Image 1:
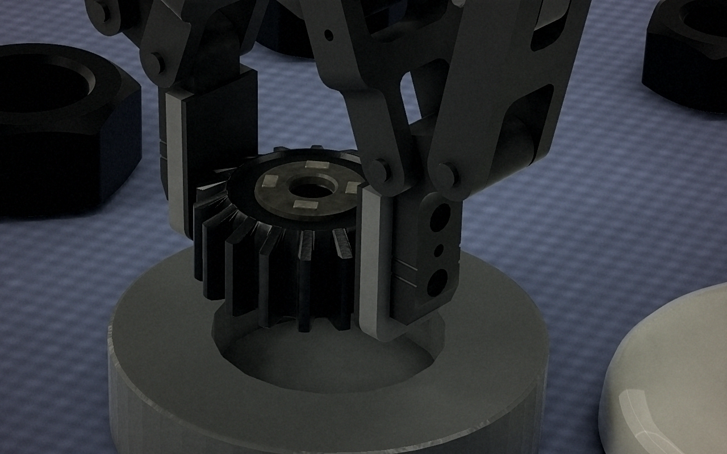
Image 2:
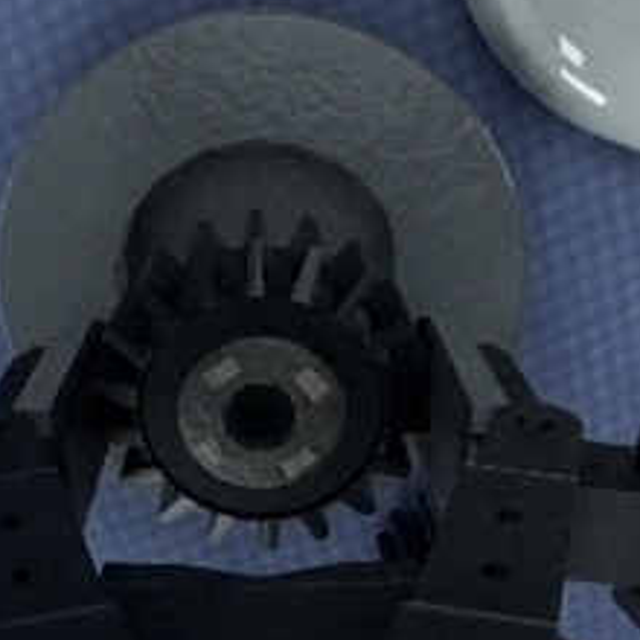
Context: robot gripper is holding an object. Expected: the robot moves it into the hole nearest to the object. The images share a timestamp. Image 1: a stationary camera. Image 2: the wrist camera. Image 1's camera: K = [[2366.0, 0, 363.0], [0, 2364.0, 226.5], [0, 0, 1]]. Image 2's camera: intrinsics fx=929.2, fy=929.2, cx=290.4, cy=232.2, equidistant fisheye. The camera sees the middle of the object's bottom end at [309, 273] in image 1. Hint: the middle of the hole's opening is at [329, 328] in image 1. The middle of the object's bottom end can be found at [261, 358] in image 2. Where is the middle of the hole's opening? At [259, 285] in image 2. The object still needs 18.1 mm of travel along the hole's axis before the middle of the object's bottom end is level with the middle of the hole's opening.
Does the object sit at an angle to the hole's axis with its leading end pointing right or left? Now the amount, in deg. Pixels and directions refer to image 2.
0°
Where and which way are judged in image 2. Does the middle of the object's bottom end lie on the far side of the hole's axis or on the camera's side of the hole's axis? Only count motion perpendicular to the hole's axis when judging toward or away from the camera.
far side
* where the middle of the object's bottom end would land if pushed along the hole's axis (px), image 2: [262, 322]
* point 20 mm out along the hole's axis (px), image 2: [258, 322]
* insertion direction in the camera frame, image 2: [-0.02, -0.24, 0.97]
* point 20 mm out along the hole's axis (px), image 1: [331, 253]
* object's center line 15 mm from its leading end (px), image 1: [311, 215]
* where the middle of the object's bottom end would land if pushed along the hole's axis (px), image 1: [308, 341]
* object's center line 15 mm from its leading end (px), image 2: [261, 395]
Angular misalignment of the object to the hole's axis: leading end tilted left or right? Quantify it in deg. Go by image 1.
0°
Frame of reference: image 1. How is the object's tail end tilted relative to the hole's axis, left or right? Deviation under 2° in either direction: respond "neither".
neither
